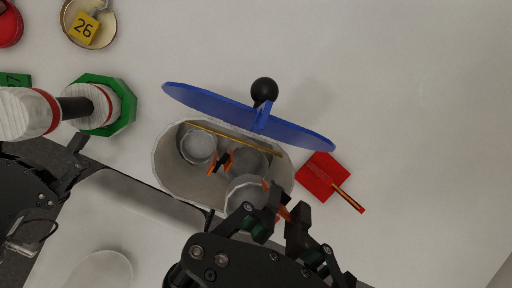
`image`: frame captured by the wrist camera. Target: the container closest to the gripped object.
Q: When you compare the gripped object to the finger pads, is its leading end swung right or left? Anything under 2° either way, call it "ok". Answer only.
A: ok

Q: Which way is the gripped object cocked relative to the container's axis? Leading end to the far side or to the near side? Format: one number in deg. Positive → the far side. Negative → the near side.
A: 7

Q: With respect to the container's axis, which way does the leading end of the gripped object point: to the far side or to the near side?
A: far side

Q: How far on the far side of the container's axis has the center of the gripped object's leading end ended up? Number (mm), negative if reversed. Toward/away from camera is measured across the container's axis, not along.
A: 5

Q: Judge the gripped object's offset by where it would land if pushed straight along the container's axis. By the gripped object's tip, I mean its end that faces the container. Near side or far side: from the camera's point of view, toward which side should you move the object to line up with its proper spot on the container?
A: Near side

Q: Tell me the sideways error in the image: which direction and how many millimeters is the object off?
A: Left, 5 mm

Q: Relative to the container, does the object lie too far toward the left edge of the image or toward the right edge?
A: It lies too far toward the left edge.

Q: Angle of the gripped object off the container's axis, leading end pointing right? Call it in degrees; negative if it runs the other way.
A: 0

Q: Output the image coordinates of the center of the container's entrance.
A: [246, 167]

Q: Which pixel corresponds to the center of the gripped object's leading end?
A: [248, 196]

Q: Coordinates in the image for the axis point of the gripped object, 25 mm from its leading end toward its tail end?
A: [250, 204]

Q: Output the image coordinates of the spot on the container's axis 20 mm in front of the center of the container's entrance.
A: [247, 171]

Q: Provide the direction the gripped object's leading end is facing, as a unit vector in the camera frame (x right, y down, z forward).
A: [-0.08, -0.08, 0.99]

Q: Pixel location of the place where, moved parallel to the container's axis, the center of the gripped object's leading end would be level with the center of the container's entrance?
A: [243, 171]
